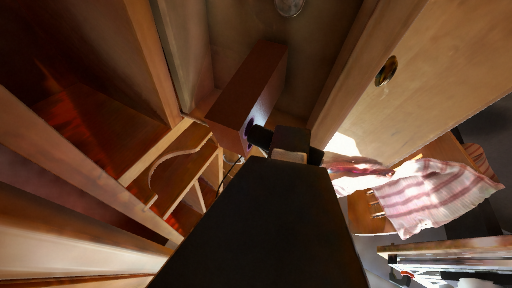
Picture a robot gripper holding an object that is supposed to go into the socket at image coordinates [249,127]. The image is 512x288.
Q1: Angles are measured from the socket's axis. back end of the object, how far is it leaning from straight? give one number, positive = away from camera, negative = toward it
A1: -5.7°
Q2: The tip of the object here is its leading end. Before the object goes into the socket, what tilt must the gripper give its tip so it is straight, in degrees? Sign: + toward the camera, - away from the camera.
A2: +5.7°
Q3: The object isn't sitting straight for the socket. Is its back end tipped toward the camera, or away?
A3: Toward
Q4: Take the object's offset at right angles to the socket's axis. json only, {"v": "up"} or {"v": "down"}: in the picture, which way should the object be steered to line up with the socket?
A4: {"v": "up"}
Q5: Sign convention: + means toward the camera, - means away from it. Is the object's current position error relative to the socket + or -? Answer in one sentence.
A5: The error is +.
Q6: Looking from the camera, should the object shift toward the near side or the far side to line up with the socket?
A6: Far side
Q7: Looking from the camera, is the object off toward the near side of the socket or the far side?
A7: Near side
